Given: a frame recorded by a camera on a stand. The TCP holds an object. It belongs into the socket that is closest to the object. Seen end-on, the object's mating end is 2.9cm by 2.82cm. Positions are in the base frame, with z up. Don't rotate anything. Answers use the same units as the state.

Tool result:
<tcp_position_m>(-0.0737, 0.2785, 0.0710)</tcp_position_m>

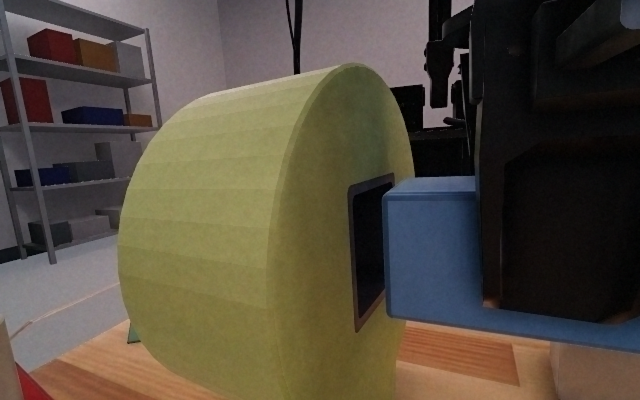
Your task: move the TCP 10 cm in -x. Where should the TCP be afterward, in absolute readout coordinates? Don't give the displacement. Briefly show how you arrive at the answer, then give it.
Now at (-0.0737, 0.2785, 0.0710)
Move by (-0.1000, 0.0000, 0.0000)
x: -0.0737 - 0.1000 = -0.1737
y: 0.2785 + 0.0000 = 0.2785
z: 0.0710 + 0.0000 = 0.0710
Final answer: (-0.1737, 0.2785, 0.0710)
